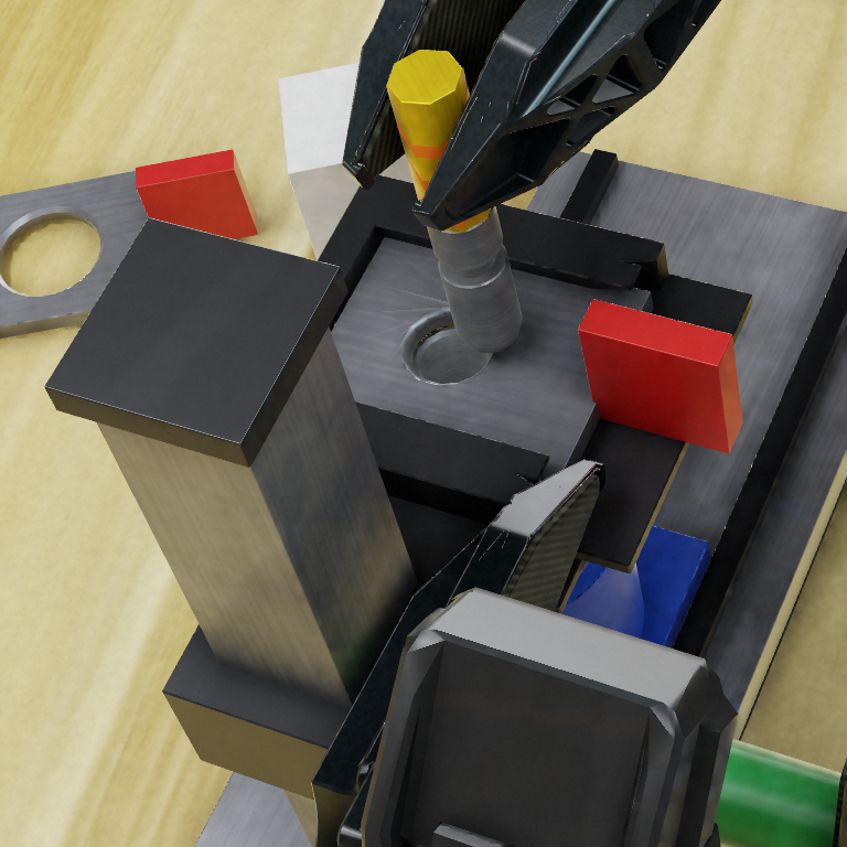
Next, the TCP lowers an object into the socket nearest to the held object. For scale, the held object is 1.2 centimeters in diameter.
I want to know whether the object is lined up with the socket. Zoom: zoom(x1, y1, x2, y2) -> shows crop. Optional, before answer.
zoom(280, 120, 600, 440)
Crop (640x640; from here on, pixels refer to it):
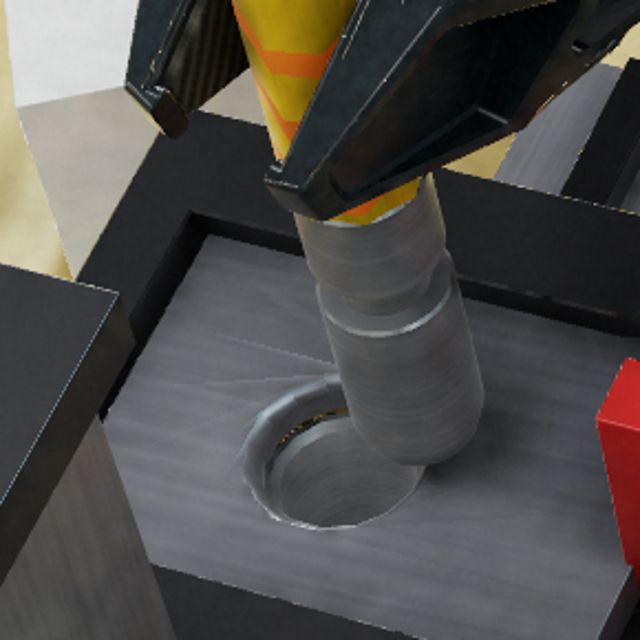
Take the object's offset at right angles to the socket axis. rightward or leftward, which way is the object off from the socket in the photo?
rightward
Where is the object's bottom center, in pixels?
(422, 422)
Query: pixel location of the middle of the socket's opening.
(339, 450)
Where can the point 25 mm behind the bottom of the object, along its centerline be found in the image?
(375, 244)
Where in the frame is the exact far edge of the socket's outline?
(321, 380)
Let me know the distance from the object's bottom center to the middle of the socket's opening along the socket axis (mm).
1.7
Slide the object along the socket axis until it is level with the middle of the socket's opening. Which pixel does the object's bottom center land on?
(425, 433)
